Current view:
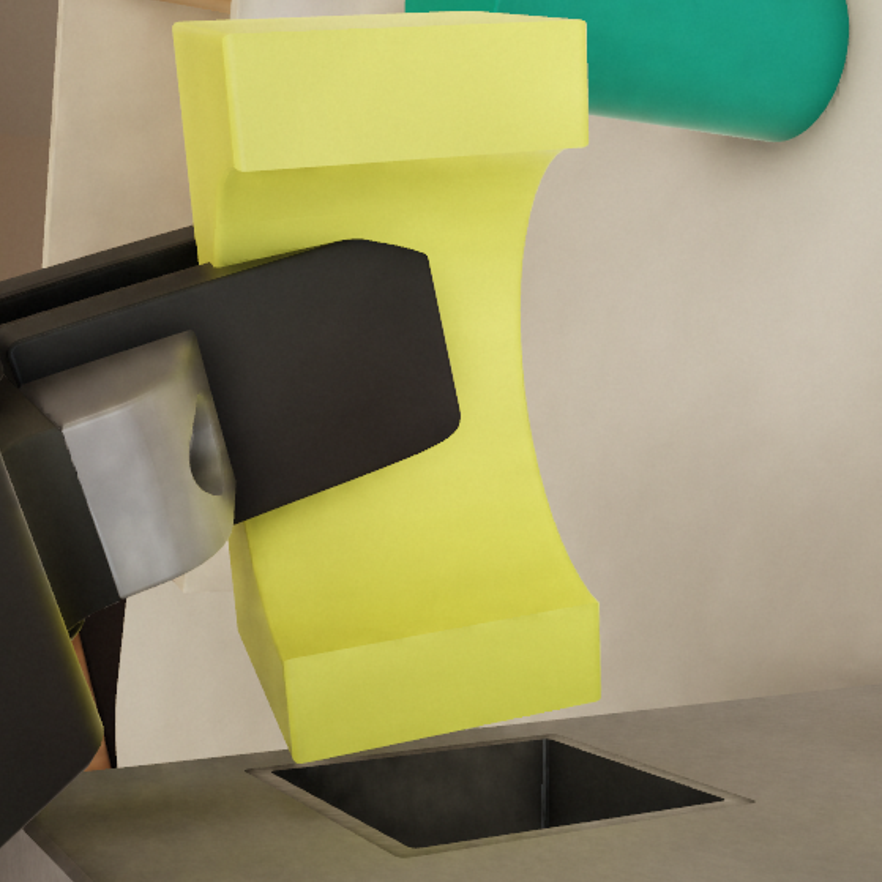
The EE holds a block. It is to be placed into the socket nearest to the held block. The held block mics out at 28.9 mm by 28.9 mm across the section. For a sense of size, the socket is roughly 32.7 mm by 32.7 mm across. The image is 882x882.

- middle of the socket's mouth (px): (491, 785)
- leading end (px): (411, 665)
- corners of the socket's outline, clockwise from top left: (268, 771), (548, 738), (728, 800), (412, 849)
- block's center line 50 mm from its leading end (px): (375, 145)
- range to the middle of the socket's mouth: 14.9 cm
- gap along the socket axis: 0.0114 m
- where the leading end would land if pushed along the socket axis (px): (410, 781)
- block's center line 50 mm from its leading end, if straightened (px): (415, 151)
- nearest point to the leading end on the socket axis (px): (492, 668)
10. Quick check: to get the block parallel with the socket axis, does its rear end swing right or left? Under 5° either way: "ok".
ok
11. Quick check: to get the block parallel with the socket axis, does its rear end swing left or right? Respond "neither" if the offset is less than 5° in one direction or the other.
neither
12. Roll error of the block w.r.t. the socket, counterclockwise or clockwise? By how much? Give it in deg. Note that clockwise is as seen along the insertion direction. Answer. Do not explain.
clockwise, 11°
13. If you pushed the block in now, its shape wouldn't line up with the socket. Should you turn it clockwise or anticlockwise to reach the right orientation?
Turn it anticlockwise.
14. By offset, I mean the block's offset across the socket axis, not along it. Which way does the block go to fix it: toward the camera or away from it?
Toward the camera, 1.9 mm.
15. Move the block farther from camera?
No
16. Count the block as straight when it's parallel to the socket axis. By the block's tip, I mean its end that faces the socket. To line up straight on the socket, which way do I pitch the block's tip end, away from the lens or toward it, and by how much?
Toward the lens, 17°
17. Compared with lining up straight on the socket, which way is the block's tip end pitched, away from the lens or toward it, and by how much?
Away from the lens, 17°
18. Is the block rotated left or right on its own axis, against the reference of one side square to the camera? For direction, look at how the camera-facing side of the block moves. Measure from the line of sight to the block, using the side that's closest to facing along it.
right
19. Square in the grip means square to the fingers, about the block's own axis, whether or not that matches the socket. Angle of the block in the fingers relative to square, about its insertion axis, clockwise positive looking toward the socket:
+11°
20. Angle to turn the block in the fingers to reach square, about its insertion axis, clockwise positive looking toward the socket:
-11°
